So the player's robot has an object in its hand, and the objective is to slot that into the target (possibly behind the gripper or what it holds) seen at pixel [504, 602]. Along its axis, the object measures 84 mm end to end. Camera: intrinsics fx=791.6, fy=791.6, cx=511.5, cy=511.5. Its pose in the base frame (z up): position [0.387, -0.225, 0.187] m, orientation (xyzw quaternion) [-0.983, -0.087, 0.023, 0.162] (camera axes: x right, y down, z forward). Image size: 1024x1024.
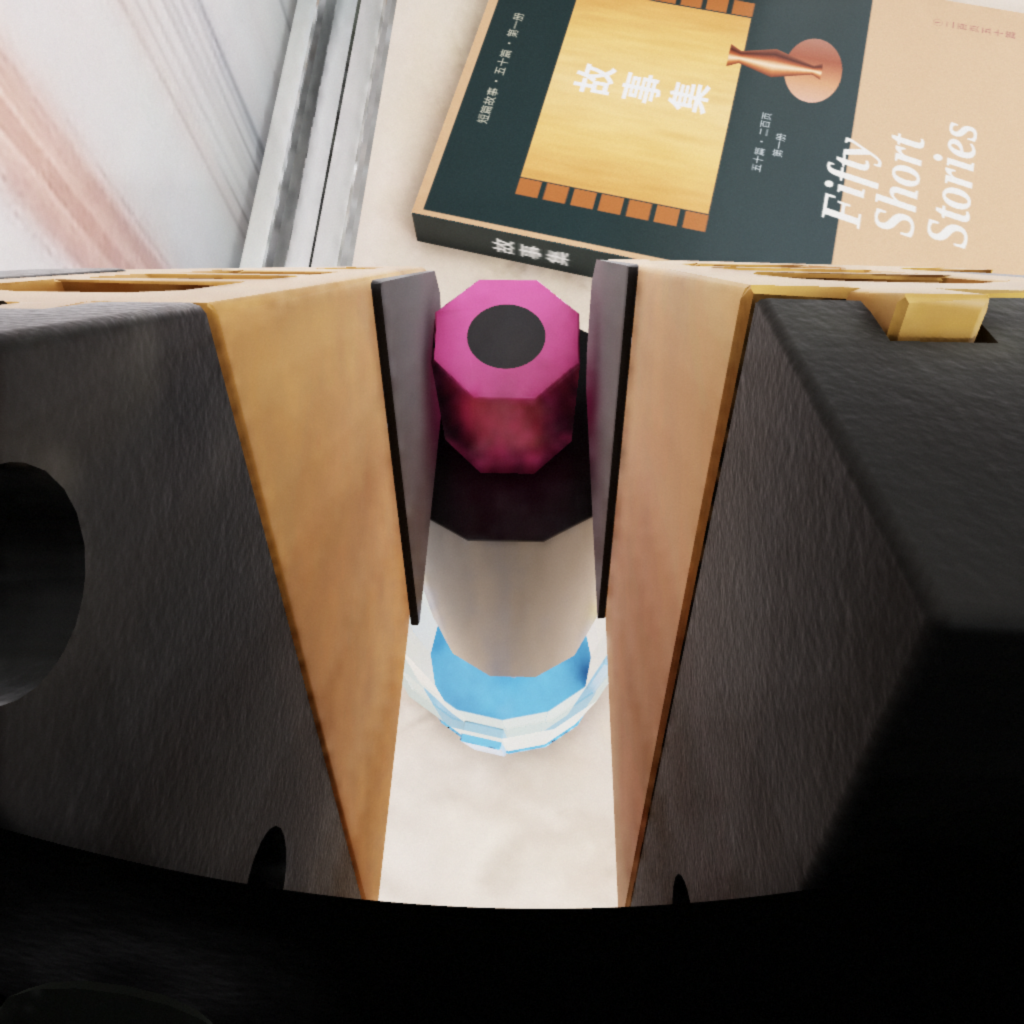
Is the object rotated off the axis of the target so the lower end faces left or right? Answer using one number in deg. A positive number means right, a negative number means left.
0
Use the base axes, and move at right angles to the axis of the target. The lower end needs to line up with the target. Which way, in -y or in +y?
-y
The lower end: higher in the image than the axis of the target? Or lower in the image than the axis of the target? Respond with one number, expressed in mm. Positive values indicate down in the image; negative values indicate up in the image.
-0.5
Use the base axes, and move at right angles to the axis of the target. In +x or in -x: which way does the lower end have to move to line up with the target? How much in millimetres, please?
1.9 mm -x
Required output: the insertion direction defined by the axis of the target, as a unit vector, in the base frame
[0.00, 0.00, -1.00]
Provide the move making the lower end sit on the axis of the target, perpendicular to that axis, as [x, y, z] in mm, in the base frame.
[-1.9, -0.8, 0.0]
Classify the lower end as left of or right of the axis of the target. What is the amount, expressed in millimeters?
2.0 mm right
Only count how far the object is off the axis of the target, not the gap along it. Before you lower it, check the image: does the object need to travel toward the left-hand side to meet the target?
Yes
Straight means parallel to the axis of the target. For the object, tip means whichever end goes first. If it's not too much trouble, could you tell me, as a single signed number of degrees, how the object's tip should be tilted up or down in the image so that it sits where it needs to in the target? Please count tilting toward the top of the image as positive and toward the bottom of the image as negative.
+6°
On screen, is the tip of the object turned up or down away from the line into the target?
down
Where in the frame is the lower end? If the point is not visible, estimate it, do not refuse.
(514, 596)
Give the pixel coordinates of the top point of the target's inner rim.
(505, 495)
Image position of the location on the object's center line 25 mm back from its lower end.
(513, 550)
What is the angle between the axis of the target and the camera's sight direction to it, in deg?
12
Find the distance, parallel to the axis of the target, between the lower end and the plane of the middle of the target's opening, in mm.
Can't tell exactly from nearly end-on: roughly 1 to 18 mm. A look from the side would help.
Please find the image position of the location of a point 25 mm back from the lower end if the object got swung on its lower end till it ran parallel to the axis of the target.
(512, 563)
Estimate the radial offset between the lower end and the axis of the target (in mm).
2.1
